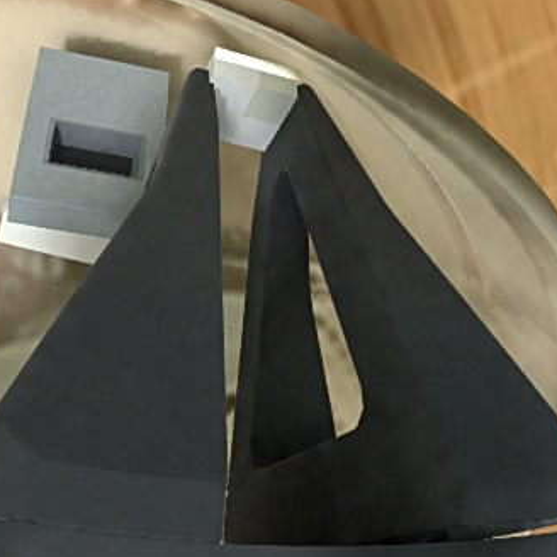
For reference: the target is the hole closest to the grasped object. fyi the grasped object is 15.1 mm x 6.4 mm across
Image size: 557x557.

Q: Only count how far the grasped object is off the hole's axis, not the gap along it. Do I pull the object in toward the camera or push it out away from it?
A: Push it out away from the camera, 0.8 mm.
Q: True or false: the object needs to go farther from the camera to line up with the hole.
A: True
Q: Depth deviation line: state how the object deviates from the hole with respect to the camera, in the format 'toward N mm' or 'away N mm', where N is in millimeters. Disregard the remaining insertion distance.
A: toward 0.8 mm
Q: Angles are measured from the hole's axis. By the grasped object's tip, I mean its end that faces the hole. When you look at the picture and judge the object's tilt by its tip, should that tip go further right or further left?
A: The tip should go further left.
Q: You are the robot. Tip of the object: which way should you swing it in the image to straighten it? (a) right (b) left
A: b
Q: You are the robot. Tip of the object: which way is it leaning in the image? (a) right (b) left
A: a
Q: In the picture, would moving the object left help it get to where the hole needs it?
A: Yes
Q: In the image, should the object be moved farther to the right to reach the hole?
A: No
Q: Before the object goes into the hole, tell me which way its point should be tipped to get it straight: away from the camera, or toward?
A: Away
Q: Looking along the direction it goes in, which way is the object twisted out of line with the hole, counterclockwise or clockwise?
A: It's twisted 4° clockwise out of line.
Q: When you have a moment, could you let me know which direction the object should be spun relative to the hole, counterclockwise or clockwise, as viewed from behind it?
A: Counterclockwise
